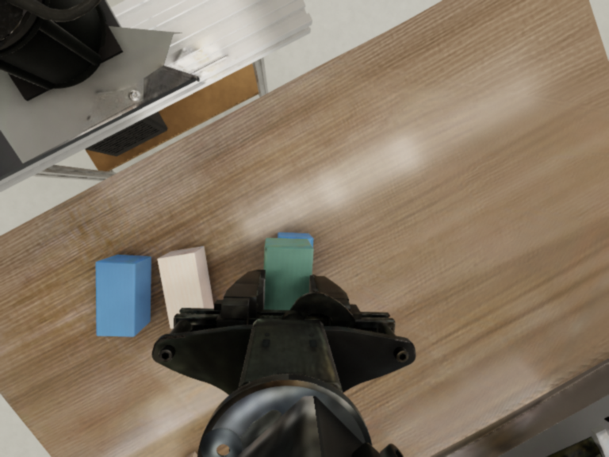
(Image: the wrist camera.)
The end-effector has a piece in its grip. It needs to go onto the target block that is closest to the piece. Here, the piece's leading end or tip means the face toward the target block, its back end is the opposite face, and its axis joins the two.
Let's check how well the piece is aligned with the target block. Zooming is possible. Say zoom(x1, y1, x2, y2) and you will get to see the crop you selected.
zoom(200, 210, 340, 350)
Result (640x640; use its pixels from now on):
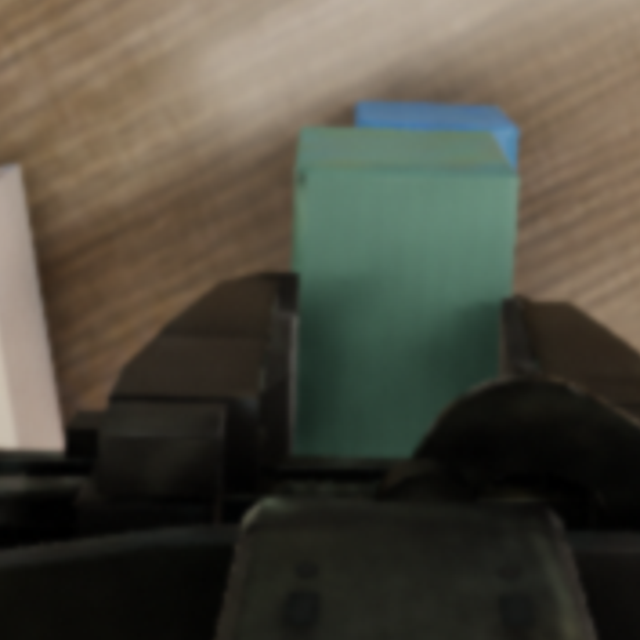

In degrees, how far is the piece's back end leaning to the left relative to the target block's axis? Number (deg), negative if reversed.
0.0

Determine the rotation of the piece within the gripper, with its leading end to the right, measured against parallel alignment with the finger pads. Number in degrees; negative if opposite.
-0.8

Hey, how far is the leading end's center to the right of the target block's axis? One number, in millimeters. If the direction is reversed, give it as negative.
-7.5

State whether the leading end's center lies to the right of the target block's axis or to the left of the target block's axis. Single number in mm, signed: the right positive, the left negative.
-7.5

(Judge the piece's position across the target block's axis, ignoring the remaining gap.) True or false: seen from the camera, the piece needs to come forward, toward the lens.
False

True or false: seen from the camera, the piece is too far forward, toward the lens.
True

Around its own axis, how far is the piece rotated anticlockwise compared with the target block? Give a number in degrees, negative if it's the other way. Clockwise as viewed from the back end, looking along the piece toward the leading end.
0.5
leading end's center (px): (388, 318)
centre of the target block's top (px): (429, 289)
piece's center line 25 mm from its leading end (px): (391, 379)
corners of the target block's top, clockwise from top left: (358, 119), (519, 127), (498, 451), (341, 447)
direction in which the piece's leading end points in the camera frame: [-0.09, -0.16, 0.98]
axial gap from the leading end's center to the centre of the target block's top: 28.0 mm
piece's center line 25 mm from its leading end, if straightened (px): (390, 373)
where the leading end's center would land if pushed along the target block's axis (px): (386, 270)
